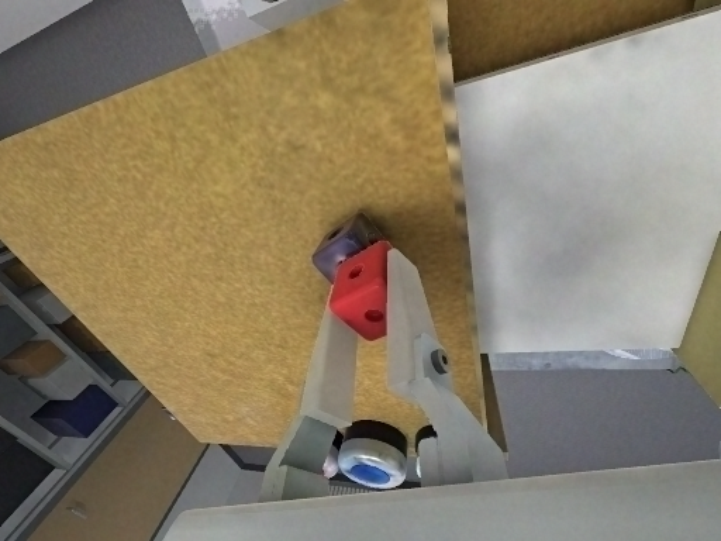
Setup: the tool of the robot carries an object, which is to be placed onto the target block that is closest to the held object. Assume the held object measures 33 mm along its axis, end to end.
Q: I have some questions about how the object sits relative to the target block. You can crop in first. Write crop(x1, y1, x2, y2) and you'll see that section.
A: crop(260, 150, 480, 370)
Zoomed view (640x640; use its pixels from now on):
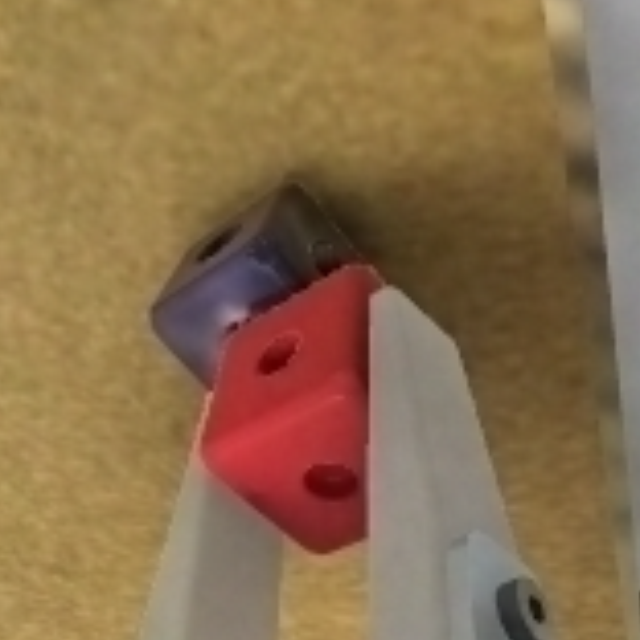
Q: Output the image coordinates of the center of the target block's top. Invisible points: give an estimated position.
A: (249,346)
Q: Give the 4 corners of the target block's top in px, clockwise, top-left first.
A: (139,324), (258,245), (363,369), (242,433)
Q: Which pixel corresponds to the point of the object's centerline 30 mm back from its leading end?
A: (332,468)
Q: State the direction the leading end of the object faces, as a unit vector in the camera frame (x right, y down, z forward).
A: [0.11, -0.66, 0.75]
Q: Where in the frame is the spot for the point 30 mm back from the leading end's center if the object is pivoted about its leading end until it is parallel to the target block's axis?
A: (316,451)
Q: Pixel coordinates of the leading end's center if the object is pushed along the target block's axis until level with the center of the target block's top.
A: (348,336)
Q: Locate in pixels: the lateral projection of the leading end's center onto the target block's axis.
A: (244,359)
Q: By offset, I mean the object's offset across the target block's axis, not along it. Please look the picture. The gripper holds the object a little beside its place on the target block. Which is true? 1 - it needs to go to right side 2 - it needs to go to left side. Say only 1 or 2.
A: 2
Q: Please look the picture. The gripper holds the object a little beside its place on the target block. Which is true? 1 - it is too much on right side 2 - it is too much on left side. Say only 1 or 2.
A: 1
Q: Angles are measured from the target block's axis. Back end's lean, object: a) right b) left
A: a
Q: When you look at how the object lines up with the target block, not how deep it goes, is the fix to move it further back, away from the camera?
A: Yes
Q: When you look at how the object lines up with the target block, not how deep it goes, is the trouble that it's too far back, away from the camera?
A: No
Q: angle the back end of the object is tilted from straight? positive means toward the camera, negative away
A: -5°
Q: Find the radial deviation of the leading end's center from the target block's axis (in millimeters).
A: 20 mm
